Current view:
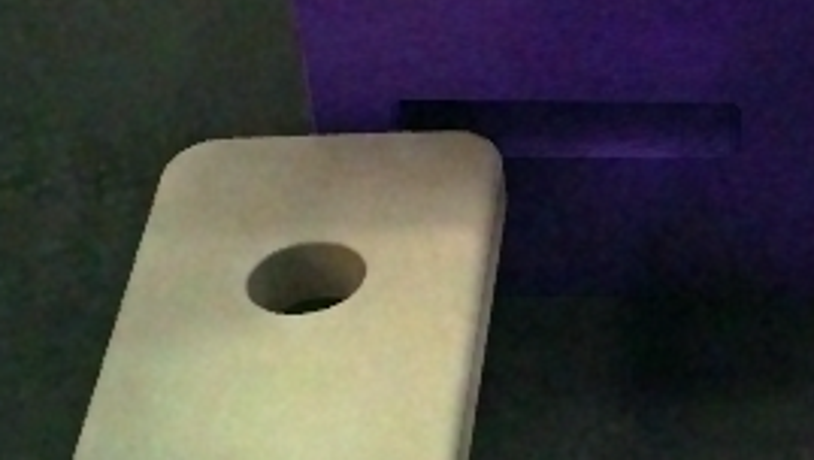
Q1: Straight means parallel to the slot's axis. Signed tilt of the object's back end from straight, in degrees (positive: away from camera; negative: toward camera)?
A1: -13.6°

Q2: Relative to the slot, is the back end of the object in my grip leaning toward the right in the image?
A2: No

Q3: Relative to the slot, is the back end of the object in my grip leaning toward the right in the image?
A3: No

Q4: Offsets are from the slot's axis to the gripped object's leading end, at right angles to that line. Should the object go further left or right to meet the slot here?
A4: right

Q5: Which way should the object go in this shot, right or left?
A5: It should go right.

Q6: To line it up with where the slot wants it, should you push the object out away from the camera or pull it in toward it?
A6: Pull in

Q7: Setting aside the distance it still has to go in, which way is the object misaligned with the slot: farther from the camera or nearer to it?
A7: Farther

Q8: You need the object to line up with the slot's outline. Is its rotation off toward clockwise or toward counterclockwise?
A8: It's off toward counterclockwise.

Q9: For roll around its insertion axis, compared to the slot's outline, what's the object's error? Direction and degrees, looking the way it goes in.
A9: Counterclockwise 4.5°

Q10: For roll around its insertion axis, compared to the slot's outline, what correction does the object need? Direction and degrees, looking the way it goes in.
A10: Clockwise 4.5°
